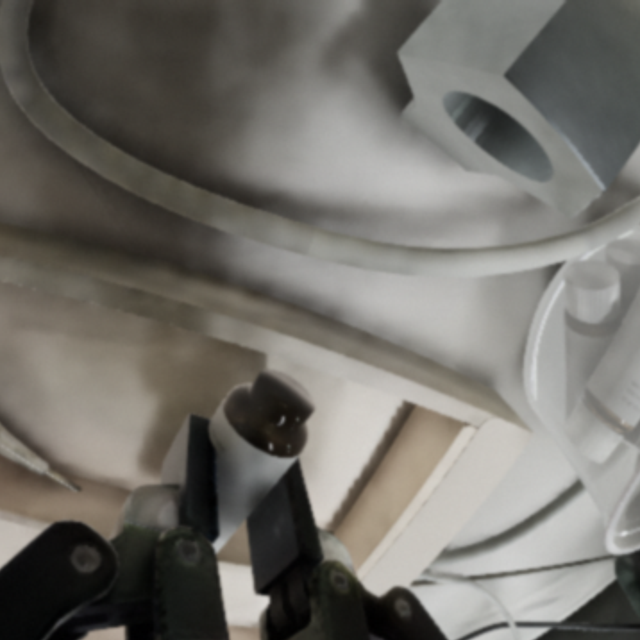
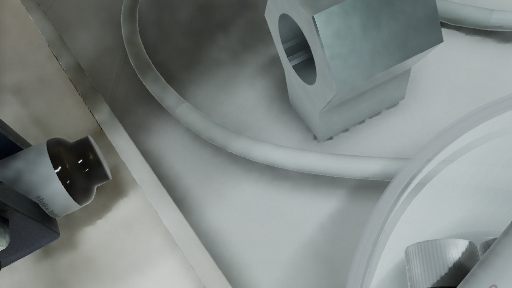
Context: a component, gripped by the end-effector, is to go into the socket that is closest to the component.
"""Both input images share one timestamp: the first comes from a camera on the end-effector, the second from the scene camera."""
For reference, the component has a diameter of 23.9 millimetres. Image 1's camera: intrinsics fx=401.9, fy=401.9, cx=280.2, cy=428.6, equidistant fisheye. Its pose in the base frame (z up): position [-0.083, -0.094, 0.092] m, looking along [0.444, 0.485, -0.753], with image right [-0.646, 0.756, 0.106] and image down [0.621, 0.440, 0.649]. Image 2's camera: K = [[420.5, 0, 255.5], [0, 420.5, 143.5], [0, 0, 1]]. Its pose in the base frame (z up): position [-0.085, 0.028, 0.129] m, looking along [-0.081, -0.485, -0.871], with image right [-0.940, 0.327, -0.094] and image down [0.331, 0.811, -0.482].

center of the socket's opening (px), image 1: [497, 137]
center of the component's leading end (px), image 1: [288, 390]
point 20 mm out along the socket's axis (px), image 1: [440, 209]
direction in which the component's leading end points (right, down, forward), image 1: [0.52, -0.70, -0.49]
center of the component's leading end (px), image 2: [99, 157]
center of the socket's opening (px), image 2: [296, 50]
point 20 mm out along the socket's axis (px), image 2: [243, 75]
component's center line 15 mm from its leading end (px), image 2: [54, 178]
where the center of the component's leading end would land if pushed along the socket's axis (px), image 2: [297, 63]
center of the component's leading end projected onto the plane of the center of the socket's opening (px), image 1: [483, 137]
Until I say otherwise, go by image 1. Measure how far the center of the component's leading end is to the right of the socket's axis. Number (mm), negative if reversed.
-2.1
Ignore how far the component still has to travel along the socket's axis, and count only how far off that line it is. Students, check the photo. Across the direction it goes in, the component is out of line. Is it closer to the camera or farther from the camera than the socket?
Farther
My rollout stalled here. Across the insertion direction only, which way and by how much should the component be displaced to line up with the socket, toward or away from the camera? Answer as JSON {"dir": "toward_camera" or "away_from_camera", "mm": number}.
{"dir": "toward_camera", "mm": 5.8}
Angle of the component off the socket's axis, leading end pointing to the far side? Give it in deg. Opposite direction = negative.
1
